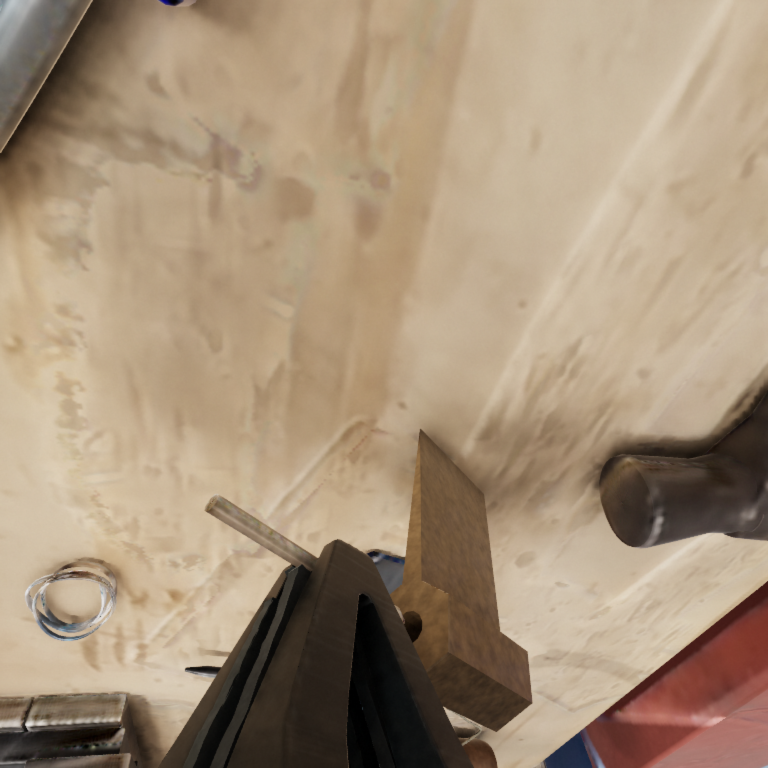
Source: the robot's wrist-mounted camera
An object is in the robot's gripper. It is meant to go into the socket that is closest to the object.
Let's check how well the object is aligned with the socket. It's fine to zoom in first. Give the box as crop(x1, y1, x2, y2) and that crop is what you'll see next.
crop(350, 580, 510, 740)
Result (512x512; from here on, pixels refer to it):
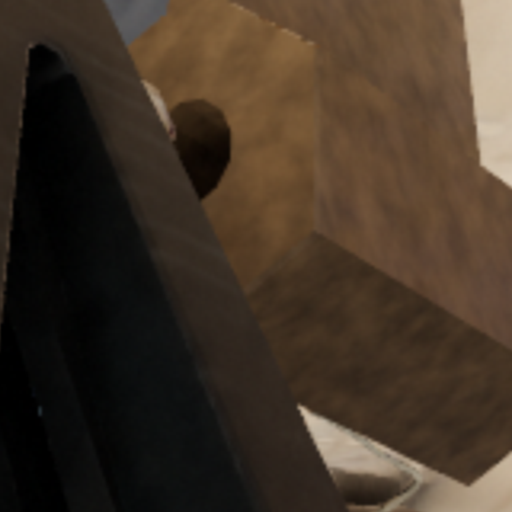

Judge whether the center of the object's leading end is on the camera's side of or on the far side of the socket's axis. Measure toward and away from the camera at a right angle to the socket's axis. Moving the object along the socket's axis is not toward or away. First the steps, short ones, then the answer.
Leading end at (168, 136), socket at (188, 152)
Gap along the axis ≈ 14.1 mm
Pushed straight in, it lands at (282, 205)
Its miss has a component of 109.0 px towards the camera
Scale that way ≈ 11.88 px/mm
Offset = 109.0 / 11.88 = 9.2 mm
=> camera's side

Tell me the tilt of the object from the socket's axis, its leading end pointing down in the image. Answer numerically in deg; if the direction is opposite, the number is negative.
1
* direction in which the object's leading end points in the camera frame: [0.64, 0.61, 0.47]
